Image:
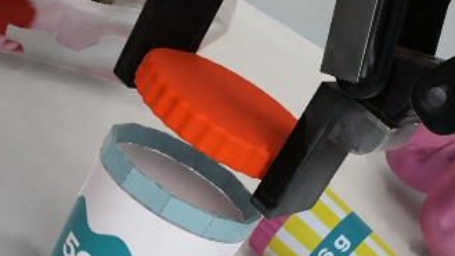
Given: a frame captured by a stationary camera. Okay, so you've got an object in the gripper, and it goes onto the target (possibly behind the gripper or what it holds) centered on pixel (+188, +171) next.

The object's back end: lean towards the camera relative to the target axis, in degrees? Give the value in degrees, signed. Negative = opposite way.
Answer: 4
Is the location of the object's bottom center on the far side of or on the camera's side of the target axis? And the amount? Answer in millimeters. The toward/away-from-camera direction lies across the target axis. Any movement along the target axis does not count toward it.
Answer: Far side, 4.2 mm
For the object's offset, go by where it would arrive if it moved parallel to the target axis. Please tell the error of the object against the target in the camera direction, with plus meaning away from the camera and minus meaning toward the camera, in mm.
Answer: +4.2 mm
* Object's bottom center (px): (220, 125)
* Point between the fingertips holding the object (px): (202, 148)
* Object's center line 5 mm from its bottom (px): (230, 109)
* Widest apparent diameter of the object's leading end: 198 px
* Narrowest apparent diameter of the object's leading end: 62 px
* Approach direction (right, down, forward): [-0.52, 0.82, 0.21]
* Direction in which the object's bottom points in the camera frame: [-0.52, 0.80, 0.28]
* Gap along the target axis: 14.1 mm
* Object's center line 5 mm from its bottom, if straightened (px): (230, 109)
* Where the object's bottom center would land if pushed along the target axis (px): (193, 168)
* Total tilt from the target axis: 4°
